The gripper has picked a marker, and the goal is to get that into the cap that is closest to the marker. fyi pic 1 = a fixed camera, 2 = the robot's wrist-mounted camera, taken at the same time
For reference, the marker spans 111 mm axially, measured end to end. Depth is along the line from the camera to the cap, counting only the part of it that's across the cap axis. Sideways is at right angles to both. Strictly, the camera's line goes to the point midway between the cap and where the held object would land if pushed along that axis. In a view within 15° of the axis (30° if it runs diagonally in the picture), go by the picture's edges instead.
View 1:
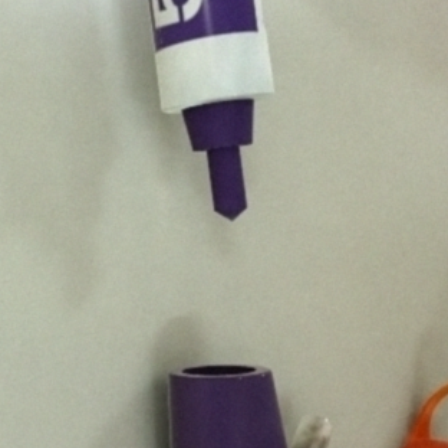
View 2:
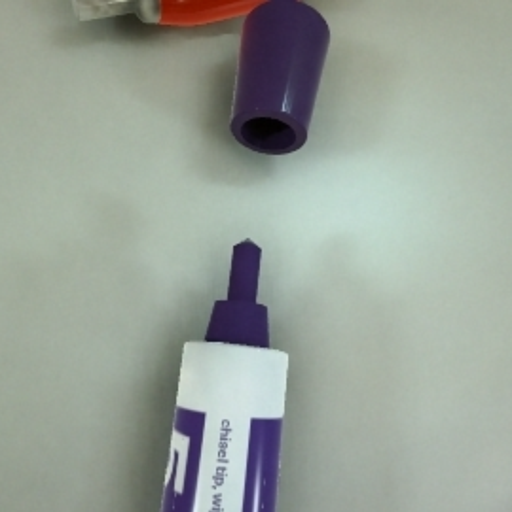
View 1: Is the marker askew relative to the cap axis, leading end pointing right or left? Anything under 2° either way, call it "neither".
neither

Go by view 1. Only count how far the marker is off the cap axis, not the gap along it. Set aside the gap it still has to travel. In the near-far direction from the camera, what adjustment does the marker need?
Move it farther from the camera.

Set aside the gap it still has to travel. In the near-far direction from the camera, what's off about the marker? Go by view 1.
It's too near the camera.

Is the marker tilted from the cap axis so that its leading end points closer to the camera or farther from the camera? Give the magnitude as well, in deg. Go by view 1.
Farther, 4°
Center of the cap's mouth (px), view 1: (218, 370)
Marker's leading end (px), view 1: (232, 221)
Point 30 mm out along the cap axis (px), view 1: (196, 186)
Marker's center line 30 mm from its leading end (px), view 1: (208, 38)
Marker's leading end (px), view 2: (248, 237)
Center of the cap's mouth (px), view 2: (268, 134)
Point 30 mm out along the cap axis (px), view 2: (242, 278)
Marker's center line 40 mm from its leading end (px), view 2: (221, 487)
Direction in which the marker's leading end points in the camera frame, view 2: [0.11, -0.97, 0.24]
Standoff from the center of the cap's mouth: 23.6 mm
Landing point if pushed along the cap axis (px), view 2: (269, 120)
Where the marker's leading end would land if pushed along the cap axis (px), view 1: (250, 370)
